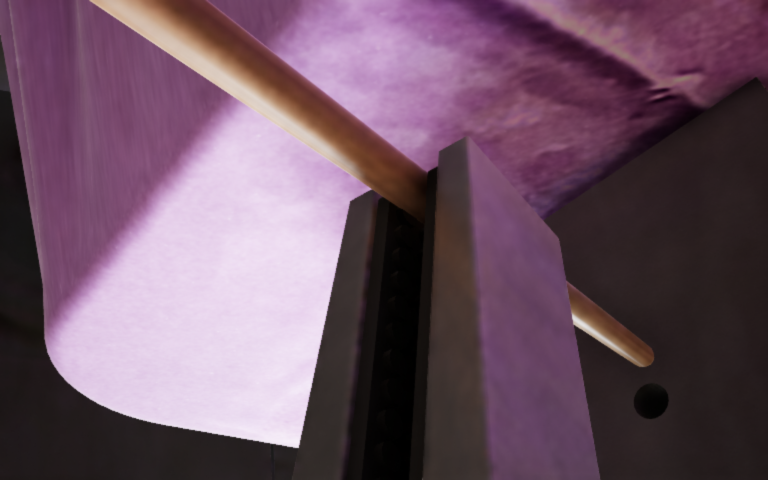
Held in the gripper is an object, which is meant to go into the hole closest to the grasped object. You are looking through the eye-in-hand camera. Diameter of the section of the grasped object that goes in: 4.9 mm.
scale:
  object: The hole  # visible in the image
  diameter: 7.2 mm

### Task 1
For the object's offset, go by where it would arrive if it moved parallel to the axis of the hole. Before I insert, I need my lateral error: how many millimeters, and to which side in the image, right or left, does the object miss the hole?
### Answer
8.5 mm, right
